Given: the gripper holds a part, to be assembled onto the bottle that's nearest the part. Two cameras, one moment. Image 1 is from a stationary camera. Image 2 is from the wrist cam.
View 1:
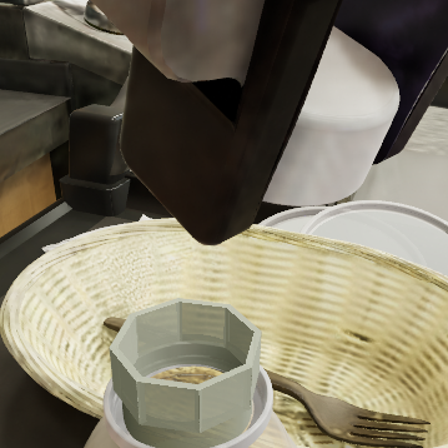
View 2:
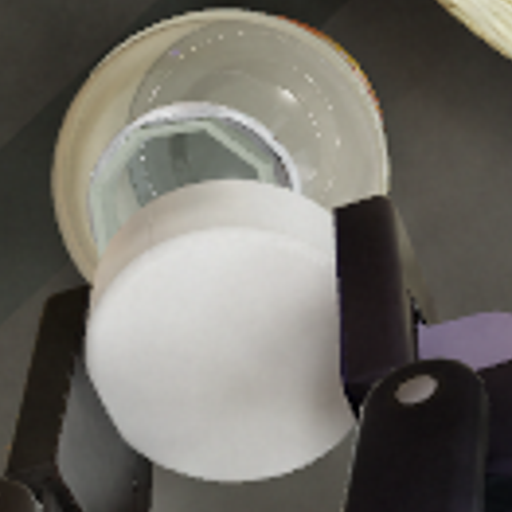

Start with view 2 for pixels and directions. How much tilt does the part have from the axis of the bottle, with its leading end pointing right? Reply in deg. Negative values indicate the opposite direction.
-6
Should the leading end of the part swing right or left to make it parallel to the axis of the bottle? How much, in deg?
right, 6°
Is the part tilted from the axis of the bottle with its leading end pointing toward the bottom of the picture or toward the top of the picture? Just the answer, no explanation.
up
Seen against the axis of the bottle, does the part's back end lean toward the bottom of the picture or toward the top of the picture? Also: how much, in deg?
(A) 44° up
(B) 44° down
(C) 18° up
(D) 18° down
D
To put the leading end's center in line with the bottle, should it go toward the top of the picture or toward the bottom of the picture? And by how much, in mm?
up, 6.1 mm
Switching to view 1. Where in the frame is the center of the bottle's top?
(187, 338)
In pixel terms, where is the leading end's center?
(264, 134)
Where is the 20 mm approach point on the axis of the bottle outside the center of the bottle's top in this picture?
(184, 246)
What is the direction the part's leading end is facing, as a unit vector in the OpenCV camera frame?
[-0.28, 0.69, 0.67]
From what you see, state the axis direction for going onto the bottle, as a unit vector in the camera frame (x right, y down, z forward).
[-0.05, 0.85, 0.52]
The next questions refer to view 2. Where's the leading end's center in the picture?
(232, 306)
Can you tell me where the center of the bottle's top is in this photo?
(182, 214)
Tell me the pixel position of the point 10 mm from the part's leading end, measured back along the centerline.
(232, 347)
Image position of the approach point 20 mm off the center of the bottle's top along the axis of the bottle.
(162, 232)
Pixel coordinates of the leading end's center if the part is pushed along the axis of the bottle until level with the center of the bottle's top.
(260, 256)
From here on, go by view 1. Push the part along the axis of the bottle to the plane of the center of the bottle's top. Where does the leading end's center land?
(256, 340)
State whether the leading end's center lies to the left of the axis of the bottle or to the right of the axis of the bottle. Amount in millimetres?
right, 13.0 mm
